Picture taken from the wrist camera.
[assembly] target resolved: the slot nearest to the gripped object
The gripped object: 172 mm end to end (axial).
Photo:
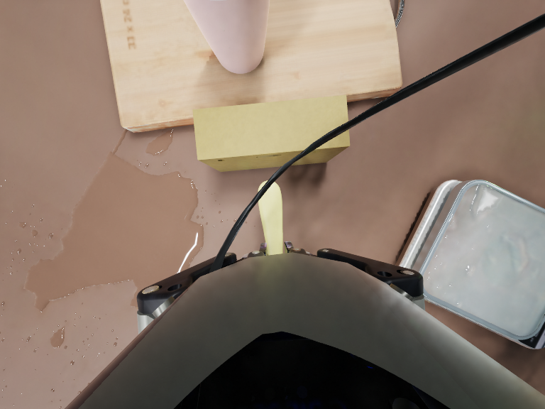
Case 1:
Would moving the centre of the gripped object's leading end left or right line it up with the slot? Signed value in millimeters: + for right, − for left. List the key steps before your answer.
Leading end at [268, 180], slot at [268, 156]
Gap along the axis ≈ 22.0 mm
Pushed straight in, it lands at [266, 157]
Its miss has a component of 2.9 px left
Scale that way ≈ 1.06 px/mm
Offset = 2.9 / 1.06 = 2.7 mm
=> 2.7
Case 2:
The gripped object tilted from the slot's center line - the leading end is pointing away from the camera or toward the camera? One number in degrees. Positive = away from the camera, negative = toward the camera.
1
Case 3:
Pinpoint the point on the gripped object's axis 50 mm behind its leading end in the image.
[272, 232]
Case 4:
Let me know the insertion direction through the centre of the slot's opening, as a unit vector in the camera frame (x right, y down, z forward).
[-0.09, -1.00, -0.03]
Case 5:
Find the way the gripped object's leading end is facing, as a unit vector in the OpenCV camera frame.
[-0.09, -1.00, -0.01]
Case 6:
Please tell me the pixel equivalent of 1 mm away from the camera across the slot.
0.3
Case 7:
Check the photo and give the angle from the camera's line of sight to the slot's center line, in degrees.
76°
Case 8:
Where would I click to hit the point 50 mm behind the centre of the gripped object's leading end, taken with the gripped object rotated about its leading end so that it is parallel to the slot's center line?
[272, 232]
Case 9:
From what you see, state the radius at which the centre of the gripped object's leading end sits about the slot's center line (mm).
5.3 mm
